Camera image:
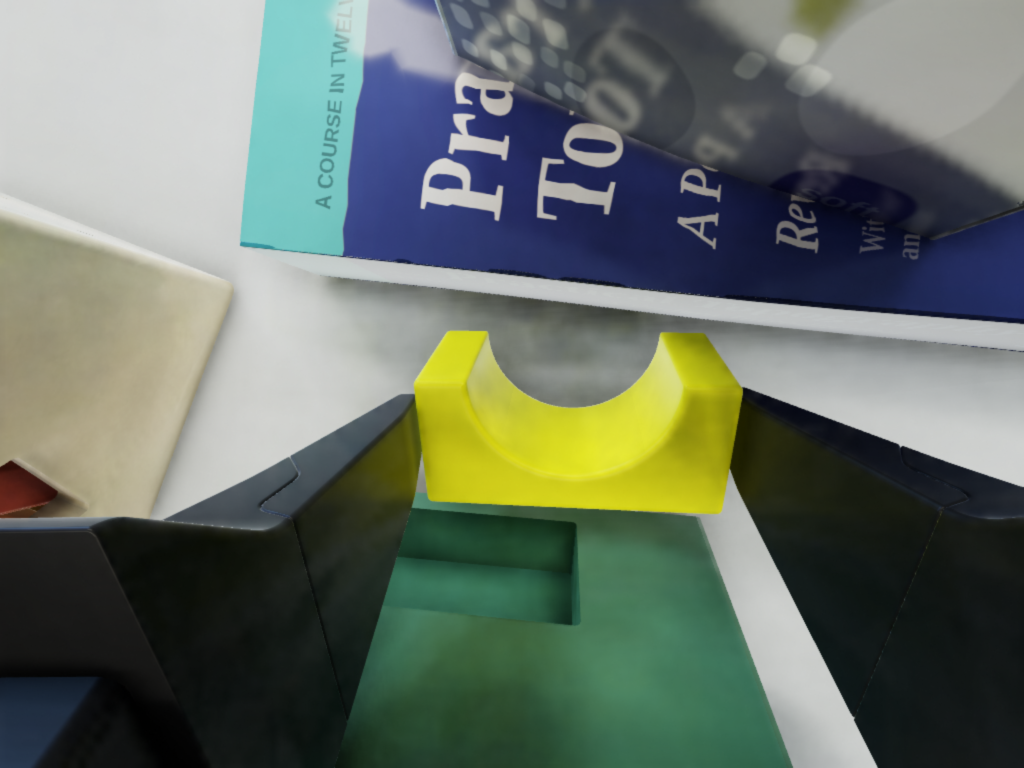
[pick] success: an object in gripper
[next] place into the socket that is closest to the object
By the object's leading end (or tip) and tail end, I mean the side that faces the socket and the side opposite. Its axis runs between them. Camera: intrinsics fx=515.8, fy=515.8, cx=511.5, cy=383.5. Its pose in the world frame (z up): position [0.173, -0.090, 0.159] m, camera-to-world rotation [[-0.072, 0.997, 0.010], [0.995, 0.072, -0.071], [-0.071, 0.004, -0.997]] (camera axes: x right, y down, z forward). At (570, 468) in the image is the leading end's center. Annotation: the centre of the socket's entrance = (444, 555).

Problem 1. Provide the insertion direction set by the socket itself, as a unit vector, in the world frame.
[0.91, 0.00, -0.40]
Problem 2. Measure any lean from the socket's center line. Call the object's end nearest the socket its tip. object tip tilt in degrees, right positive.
4
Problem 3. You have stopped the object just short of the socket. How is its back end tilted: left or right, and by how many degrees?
Left, 4°
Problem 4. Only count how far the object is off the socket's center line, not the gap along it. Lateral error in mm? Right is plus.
28 mm
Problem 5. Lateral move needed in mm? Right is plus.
-28 mm
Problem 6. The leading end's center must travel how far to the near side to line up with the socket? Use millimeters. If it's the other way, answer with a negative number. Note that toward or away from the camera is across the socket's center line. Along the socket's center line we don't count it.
8
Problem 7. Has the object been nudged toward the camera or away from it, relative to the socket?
Away from it
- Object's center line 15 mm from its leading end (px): (571, 411)
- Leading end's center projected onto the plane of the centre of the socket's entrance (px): (563, 536)
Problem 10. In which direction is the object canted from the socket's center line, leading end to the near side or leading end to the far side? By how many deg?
Far side, 1 deg
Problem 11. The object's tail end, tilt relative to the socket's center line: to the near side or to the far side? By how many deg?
Near side, 1 deg
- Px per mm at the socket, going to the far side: 3.1
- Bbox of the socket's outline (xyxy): [280, 501, 580, 626]
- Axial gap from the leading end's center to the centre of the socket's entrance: 20 mm
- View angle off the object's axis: 56 deg
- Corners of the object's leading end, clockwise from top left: (455, 432), (691, 439), (722, 517), (426, 504)
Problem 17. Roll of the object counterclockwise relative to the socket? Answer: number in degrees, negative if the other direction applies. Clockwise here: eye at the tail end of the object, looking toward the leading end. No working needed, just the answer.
-1
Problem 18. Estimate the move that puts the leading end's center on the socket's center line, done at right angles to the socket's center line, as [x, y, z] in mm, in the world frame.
[4.1, -27.5, 9.4]
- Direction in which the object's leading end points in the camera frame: [0.03, 0.91, 0.42]
